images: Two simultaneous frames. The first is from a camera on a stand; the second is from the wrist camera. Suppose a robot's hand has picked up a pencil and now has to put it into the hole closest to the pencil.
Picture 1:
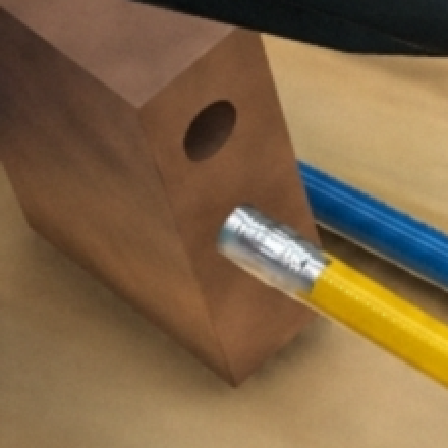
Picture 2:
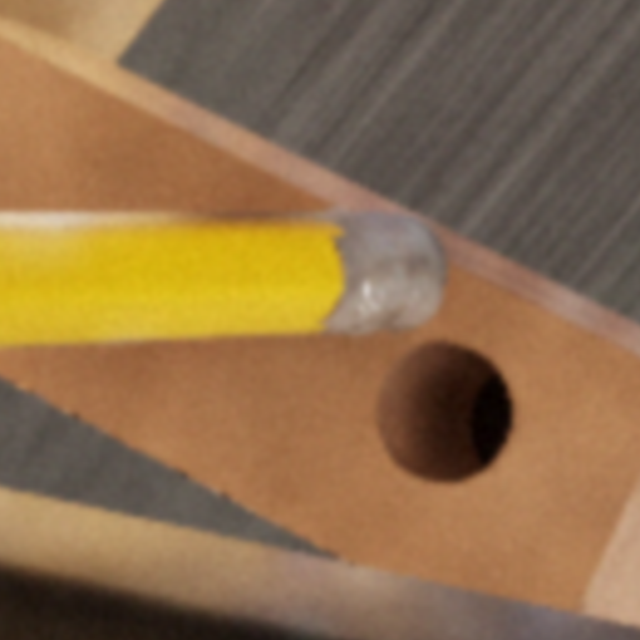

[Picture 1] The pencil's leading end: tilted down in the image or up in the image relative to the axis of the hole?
Down
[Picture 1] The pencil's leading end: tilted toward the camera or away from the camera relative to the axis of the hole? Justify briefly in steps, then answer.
Leading end at [234, 228]
20 mm back along its center line: [355, 302]
If it were straight, that would be at [337, 306]
The difference has a component of 14.3 px away from the camera
At about 3.87 px/mm, that's 14.3 / 3.87 = 3.7 mm
Its rear end leans asin(3.7 / 20) = 11° that way, so its leading end points toward the camera
Answer: Toward
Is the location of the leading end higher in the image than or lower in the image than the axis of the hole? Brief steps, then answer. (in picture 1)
Leading end at [234, 228], hole at [209, 130]
Gap along the axis ≈ 11.8 mm
Pushed straight in, it lands at [175, 183]
Its miss has a component of 62.8 px down in the image
Scale that way ≈ 7.4 px/mm
Offset = 62.8 / 7.4 = 8.5 mm
Answer: Lower
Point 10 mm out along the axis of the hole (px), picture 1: [260, 168]
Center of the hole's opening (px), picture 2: [444, 411]
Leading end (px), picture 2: [393, 272]
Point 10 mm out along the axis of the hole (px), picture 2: [406, 405]
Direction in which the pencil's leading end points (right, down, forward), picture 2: [0.55, 0.05, 0.83]
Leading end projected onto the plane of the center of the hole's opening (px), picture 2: [438, 284]
